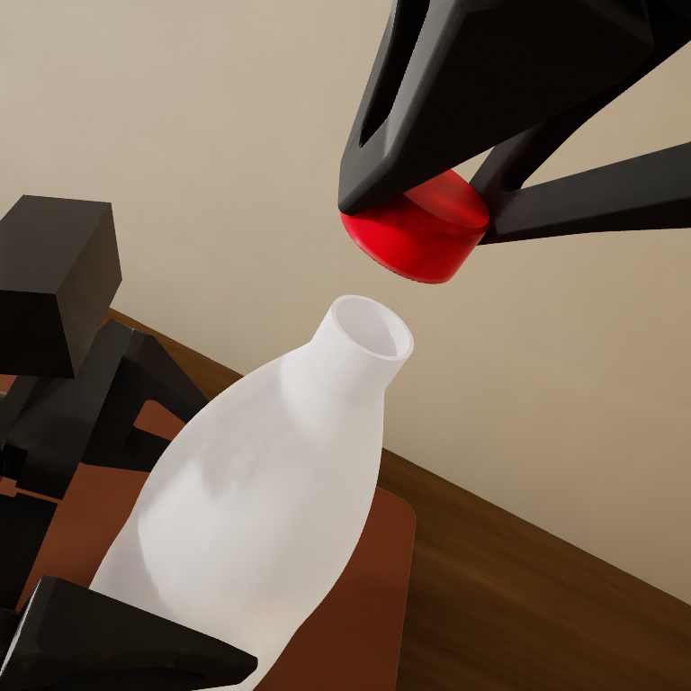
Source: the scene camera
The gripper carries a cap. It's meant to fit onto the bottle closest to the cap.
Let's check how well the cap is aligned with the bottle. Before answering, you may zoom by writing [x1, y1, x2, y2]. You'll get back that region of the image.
[200, 80, 490, 370]
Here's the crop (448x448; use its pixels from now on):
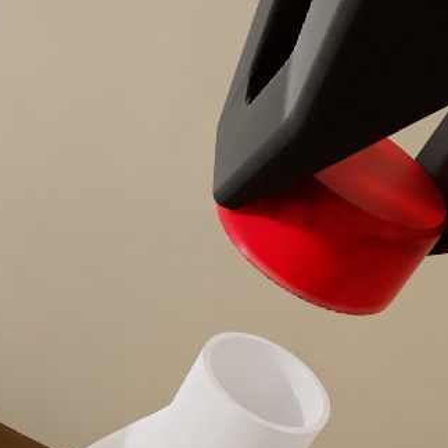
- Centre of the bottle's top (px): (267, 380)
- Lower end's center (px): (306, 244)
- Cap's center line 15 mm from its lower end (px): (359, 163)
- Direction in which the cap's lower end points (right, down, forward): [-0.45, 0.65, 0.61]
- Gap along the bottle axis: 0.0265 m
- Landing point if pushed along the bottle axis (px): (230, 371)
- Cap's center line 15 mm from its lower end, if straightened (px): (357, 159)
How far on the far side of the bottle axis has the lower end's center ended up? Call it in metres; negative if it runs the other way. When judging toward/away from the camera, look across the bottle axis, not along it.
-0.0041
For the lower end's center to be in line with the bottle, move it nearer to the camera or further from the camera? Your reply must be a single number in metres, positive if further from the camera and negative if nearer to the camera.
+0.0041
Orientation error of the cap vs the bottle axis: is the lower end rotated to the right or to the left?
Left
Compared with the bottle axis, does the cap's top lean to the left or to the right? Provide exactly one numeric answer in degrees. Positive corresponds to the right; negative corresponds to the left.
+2.4
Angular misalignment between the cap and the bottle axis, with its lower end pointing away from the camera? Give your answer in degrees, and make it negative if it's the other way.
+3.1
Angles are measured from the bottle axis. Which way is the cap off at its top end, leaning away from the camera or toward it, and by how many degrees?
Toward the camera, 3.1°
